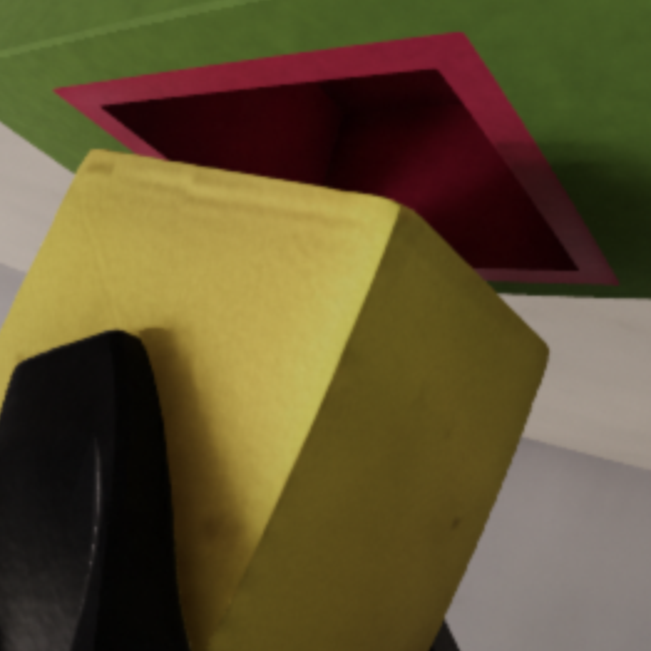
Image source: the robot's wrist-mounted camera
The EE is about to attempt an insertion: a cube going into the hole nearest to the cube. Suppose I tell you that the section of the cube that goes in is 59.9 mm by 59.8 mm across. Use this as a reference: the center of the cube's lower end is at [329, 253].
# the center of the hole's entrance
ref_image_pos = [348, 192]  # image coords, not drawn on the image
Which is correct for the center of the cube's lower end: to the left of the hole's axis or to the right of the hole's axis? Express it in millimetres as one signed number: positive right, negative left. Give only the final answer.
-0.2
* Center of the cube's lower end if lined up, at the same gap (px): [332, 248]
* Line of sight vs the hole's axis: 67°
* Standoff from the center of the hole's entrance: 10.0 mm
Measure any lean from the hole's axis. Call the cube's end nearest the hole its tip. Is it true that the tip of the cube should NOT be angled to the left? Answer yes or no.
no
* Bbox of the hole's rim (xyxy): [98, 66, 580, 271]
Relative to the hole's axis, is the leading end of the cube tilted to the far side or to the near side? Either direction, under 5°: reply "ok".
Near side
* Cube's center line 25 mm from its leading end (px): [267, 398]
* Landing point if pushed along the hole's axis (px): [345, 198]
